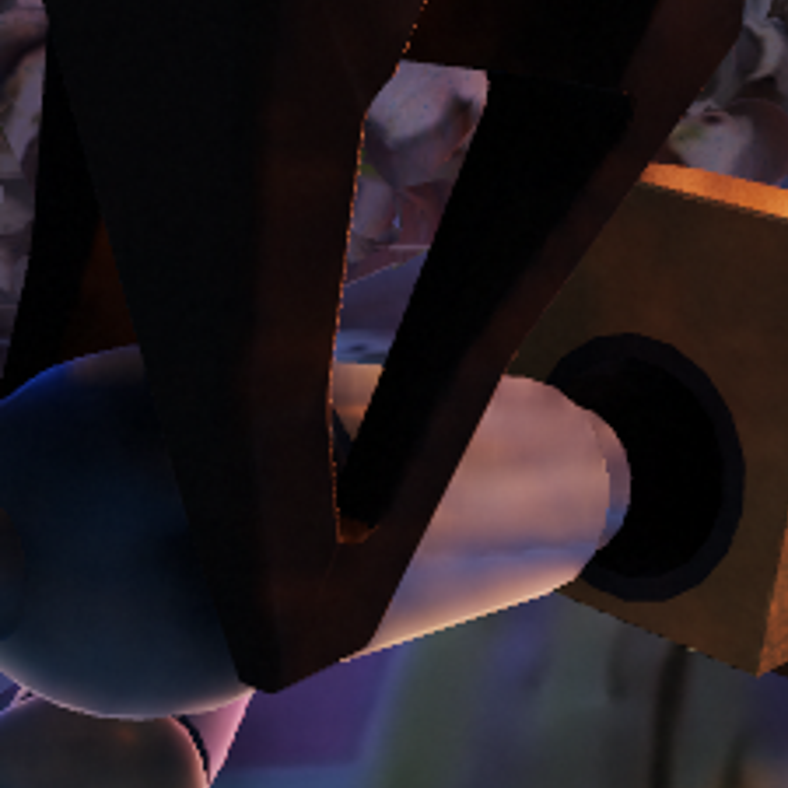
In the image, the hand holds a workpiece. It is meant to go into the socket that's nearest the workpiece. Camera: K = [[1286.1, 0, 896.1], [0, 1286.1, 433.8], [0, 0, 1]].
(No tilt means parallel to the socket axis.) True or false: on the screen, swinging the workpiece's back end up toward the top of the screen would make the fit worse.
True
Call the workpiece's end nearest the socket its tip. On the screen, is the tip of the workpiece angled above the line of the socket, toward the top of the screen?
No
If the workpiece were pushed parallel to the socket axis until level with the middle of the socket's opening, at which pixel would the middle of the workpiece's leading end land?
(631, 467)
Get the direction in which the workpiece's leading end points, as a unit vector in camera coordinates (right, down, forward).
[0.43, -0.05, 0.90]
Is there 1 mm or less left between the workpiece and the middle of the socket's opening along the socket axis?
no
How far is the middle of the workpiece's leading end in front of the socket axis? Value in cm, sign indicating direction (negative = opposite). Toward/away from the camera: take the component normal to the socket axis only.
0.0
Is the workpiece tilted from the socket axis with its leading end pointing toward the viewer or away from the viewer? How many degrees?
1 degree away
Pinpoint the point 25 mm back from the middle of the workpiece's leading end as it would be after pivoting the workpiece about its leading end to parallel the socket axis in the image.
(438, 509)
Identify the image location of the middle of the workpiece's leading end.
(569, 481)
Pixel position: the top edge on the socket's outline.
(605, 359)
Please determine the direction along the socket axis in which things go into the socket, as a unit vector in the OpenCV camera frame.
[0.43, -0.11, 0.89]
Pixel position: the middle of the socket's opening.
(629, 469)
